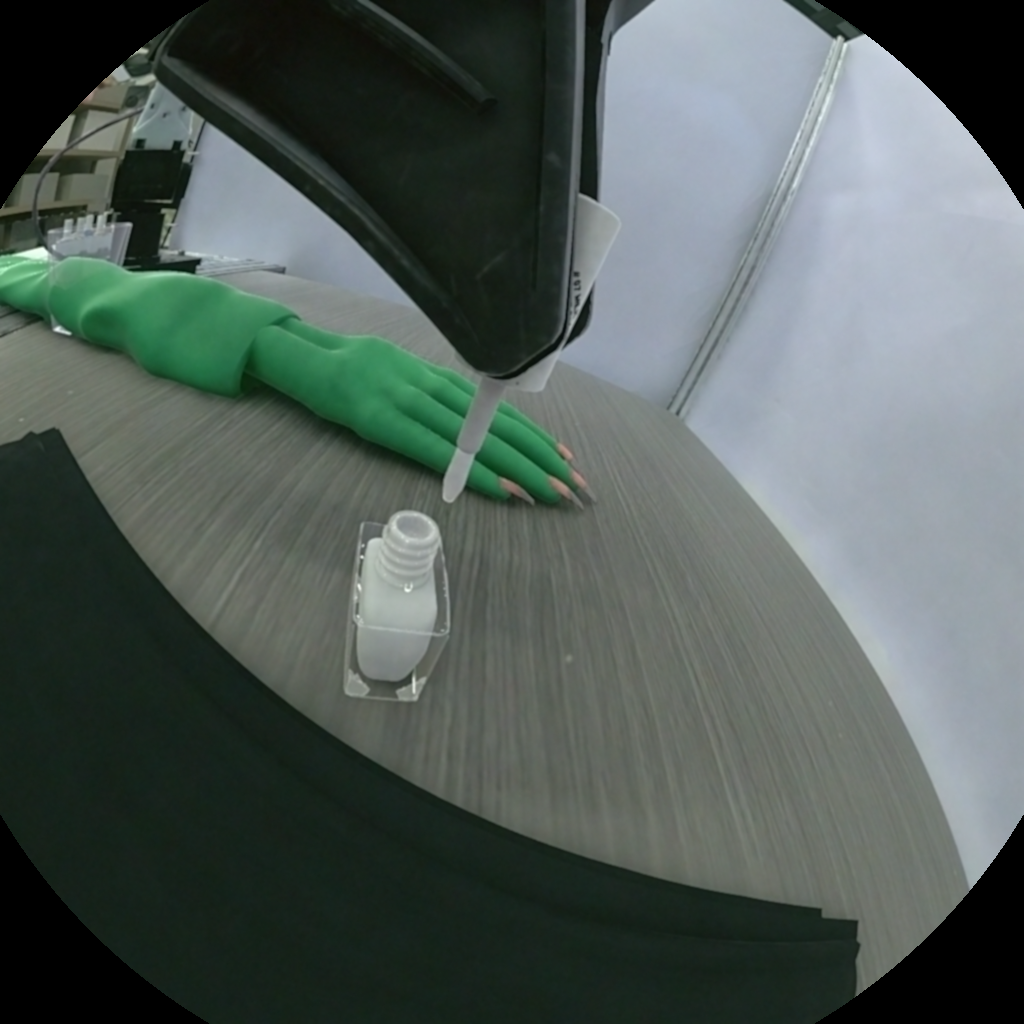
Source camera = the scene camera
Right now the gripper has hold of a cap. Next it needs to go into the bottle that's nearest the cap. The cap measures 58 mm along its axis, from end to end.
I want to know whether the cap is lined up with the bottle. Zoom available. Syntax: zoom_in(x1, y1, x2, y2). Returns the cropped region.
zoom_in(320, 310, 590, 580)
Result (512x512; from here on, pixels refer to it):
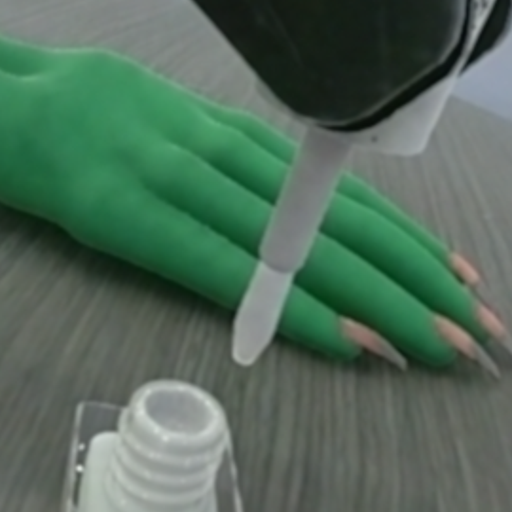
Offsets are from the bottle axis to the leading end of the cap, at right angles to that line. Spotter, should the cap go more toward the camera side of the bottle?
Yes
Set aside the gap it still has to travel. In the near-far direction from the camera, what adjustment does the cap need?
Move it nearer the camera.
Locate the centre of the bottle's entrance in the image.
x=179, y=409
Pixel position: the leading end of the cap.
x=242, y=357
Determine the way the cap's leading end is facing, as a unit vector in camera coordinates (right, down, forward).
[-0.38, 0.76, 0.52]
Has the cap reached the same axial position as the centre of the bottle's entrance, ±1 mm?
no
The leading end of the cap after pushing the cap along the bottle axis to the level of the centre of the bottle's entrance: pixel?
x=224, y=409
